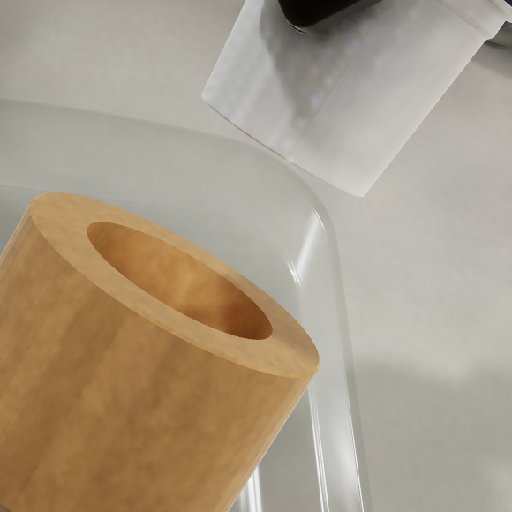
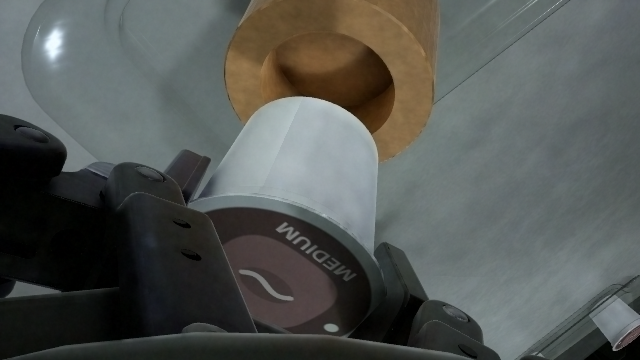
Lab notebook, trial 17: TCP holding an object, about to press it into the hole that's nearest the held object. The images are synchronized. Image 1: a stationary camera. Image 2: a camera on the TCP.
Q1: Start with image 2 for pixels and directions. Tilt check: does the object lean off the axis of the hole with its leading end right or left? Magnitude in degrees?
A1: right, 1°
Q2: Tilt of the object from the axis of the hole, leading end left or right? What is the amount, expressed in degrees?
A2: right, 1°
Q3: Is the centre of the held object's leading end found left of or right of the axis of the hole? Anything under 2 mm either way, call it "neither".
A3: neither
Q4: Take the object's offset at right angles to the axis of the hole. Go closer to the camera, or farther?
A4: Farther.
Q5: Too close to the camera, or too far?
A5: Too close.
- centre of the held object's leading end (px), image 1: [283, 146]
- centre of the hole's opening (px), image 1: [181, 279]
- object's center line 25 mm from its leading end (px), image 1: [353, 32]
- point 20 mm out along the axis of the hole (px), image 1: [233, 193]
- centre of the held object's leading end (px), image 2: [309, 153]
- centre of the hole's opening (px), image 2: [326, 91]
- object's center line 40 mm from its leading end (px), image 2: [271, 269]
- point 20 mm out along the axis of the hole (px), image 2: [314, 132]
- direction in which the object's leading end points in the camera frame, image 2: [0.19, -0.66, 0.72]
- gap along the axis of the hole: 33 mm
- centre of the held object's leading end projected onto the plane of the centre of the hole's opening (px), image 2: [329, 82]
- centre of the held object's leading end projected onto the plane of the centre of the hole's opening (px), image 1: [196, 289]
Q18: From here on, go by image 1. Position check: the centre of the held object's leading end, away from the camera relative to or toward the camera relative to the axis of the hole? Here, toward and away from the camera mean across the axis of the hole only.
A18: toward
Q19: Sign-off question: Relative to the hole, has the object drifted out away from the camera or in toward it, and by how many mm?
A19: In toward the camera, 1 mm
